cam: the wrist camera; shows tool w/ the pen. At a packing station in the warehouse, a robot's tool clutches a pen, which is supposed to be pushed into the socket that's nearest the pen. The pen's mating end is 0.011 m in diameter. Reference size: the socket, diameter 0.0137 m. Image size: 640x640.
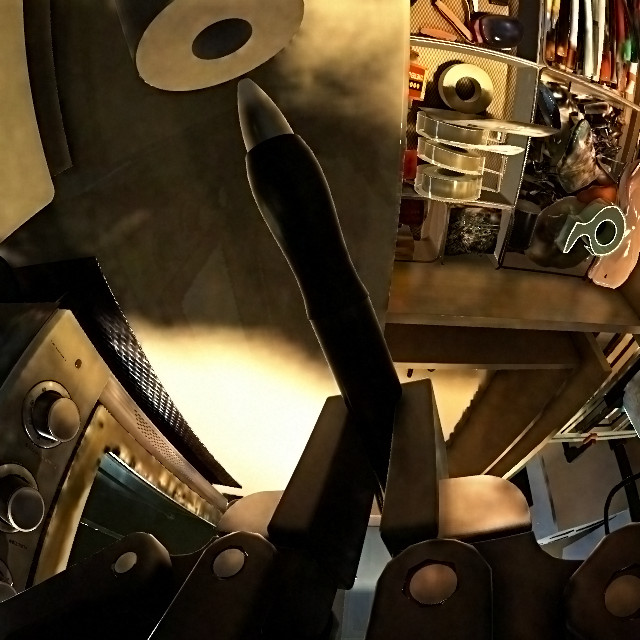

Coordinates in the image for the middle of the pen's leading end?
[243, 81]
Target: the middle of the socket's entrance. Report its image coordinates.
[222, 39]
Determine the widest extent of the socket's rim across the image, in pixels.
65
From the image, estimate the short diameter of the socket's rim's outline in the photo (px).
35
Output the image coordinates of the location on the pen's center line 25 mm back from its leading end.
[289, 188]
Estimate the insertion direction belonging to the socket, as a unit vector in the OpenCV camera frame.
[-0.40, -0.88, -0.25]
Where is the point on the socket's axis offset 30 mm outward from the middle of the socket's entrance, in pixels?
[274, 147]
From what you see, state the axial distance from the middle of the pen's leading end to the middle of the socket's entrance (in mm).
14.4
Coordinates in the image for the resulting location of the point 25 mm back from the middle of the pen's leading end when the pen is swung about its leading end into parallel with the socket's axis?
[294, 187]
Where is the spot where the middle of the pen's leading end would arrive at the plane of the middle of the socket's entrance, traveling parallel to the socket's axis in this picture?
[220, 34]
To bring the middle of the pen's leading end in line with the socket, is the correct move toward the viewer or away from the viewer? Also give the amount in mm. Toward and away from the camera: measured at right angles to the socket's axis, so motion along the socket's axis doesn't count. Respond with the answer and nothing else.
2.2 mm away
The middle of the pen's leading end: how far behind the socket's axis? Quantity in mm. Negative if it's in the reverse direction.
-2.2
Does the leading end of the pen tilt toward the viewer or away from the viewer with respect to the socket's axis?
Away
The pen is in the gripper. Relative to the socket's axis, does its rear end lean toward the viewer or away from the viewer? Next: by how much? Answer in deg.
3° toward
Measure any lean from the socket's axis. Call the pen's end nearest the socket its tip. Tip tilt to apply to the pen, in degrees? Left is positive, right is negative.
+2°
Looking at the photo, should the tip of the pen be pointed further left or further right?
It should be pointed further left.
